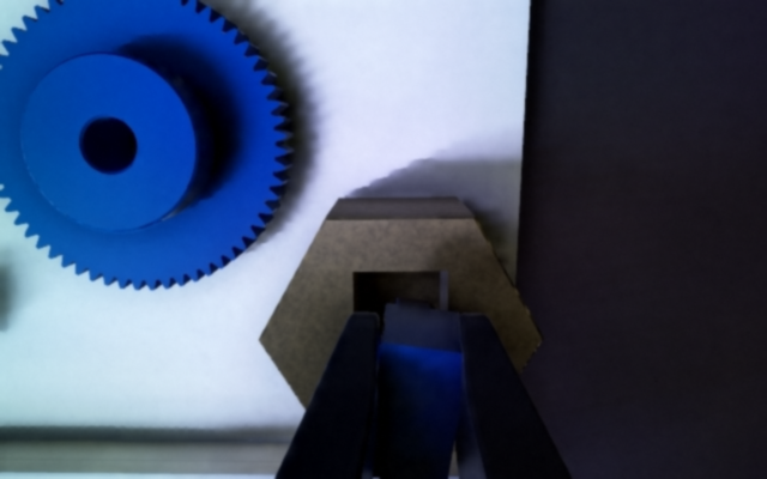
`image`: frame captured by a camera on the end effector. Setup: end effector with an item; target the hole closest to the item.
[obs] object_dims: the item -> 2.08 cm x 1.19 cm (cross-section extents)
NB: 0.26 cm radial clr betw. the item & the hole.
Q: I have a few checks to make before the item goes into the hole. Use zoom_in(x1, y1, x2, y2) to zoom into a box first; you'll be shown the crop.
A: zoom_in(240, 190, 500, 450)
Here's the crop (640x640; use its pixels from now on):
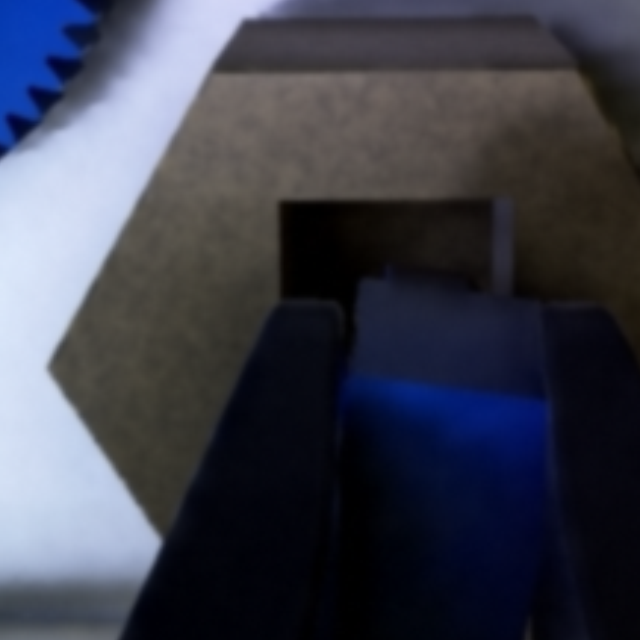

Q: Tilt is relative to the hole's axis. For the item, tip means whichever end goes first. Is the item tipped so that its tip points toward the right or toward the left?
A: Its tip points toward the right.

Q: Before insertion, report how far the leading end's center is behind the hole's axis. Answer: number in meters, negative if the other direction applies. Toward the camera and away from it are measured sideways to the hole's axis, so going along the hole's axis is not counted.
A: 0.000

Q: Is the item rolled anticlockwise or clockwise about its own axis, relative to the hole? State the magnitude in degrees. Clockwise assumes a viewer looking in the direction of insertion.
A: Clockwise, 8°

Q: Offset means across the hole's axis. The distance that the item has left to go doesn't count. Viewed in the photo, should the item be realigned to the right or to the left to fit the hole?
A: Left

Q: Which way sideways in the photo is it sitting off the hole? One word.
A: right

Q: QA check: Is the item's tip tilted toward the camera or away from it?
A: The tip is tilted 2° toward the camera.

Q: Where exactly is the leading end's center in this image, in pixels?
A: [426, 372]

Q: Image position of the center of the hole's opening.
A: [396, 368]

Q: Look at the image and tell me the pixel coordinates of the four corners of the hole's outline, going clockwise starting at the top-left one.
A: [278, 200], [513, 198], [509, 528], [285, 530]

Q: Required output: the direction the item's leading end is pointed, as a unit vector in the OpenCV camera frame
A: [0.04, -0.23, 0.97]

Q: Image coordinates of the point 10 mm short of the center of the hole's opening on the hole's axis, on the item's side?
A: [399, 422]

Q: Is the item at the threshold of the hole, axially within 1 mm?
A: Yes

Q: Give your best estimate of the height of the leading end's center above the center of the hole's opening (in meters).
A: 0.001 m

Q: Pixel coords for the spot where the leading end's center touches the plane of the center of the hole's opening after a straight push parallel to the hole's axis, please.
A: [425, 369]
